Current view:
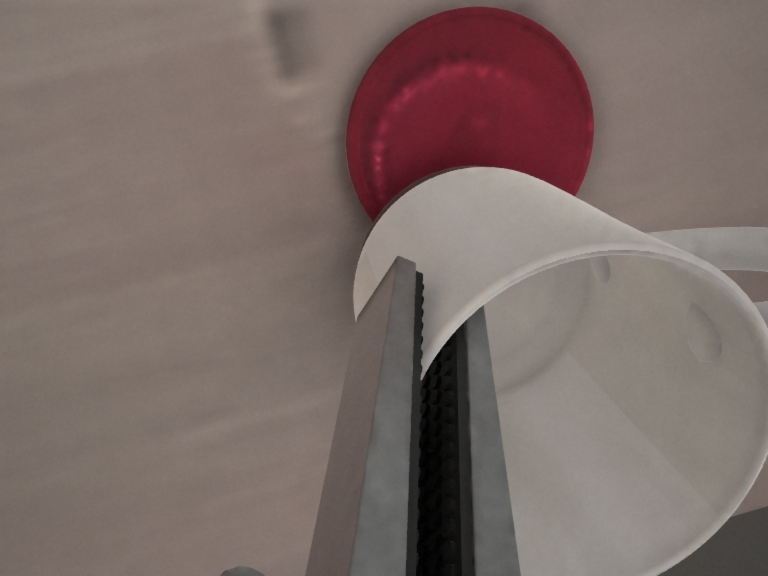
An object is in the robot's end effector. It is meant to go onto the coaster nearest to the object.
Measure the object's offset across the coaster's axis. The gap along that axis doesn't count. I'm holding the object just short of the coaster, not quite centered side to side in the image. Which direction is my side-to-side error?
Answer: Leftward.

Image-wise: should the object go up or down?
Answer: Up
